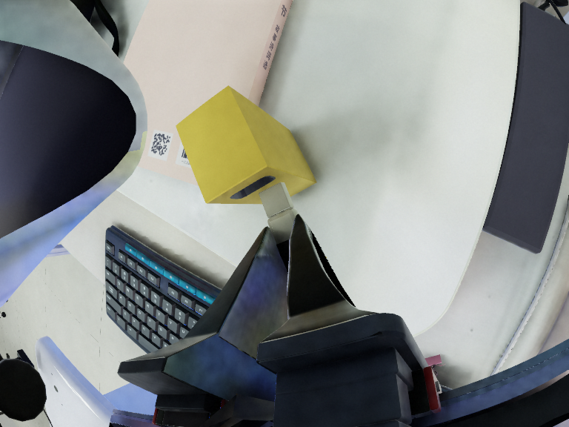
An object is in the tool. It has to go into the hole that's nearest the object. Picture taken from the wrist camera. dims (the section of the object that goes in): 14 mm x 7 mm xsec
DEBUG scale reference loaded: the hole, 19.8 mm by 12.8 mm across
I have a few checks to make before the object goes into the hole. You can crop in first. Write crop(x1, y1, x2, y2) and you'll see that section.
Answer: crop(220, 130, 330, 240)
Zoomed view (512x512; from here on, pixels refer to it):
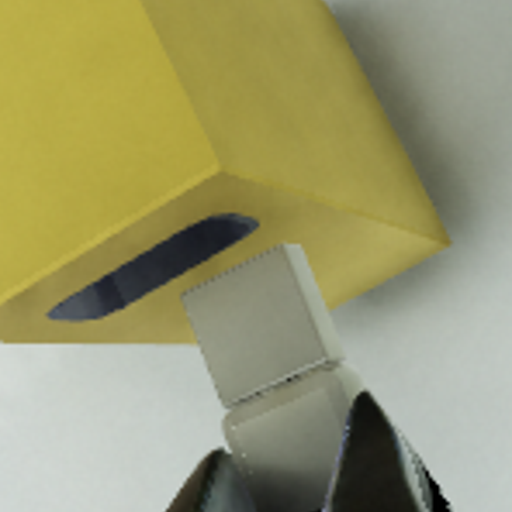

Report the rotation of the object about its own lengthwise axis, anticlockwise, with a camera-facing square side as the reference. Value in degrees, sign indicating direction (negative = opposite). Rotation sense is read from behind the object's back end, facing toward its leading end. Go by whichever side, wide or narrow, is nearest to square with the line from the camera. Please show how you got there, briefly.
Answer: Across its leading end, its midline runs from x=187, y=294 to x=292, y=242
Square to the camera, that would run from x=180, y=291 to x=298, y=245
So it's rolled about 23° anticlockwise
Final answer: 23

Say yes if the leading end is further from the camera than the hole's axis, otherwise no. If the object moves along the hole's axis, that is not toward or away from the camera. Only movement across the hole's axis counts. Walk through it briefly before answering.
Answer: Leading end at x=239, y=268, hole at x=153, y=269
Gap along the axis ≈ 4.4 mm
Pushed straight in, it lands at x=219, y=228
Its miss has a component of 9.7 px nearer to the camera
Scale that way ≈ 2.61 px/mm
Offset = 9.7 / 2.61 = 3.7 mm
Final answer: no
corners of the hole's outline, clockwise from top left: x=43, y=314, x=210, y=214, x=261, y=227, x=104, y=317
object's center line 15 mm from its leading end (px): x=296, y=414
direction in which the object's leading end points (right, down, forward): [-0.36, -0.92, 0.11]
